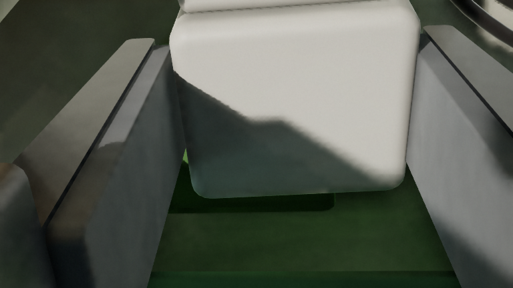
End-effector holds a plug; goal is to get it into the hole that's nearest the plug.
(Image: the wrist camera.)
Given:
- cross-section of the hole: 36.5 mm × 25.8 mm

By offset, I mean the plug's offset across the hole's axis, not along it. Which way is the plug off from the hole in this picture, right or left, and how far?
Right, 11 mm

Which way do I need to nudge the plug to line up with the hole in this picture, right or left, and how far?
Left, 11 mm

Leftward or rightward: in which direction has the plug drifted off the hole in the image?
Rightward

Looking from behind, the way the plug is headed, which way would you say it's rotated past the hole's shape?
Counterclockwise.

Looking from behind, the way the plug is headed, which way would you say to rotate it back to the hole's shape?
Clockwise.

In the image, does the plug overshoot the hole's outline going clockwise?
No.

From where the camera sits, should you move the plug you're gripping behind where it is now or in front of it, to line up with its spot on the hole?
Behind

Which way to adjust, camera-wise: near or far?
Far.

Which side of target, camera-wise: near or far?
Near.
